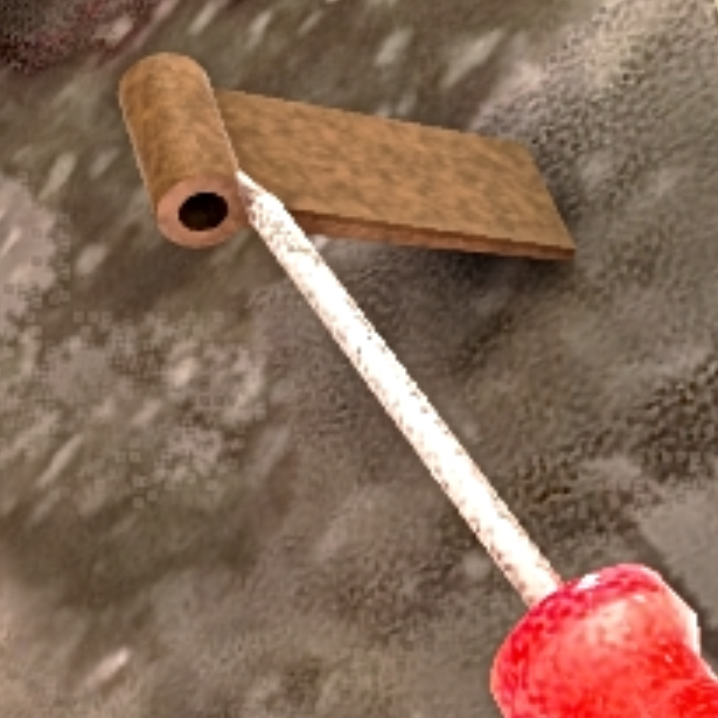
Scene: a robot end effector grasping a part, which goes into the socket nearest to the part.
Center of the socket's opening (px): (203,211)
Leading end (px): (238,175)
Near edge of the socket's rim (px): (196,193)
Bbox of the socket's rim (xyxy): [177, 192, 228, 231]
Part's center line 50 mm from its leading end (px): (402,402)
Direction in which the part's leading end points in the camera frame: [-0.50, -0.71, 0.51]
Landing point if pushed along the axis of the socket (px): (236,169)
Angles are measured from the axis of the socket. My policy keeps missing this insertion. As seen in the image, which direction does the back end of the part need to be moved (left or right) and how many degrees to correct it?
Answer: Left, 11.6 degrees
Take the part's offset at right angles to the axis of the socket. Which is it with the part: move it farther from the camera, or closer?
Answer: Move it farther from the camera, 5.9 mm.
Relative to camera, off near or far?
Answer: Near
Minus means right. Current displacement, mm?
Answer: -6.3 mm
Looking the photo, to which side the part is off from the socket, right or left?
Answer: Right
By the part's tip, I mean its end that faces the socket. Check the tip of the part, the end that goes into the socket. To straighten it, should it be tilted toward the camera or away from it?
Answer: Toward the camera
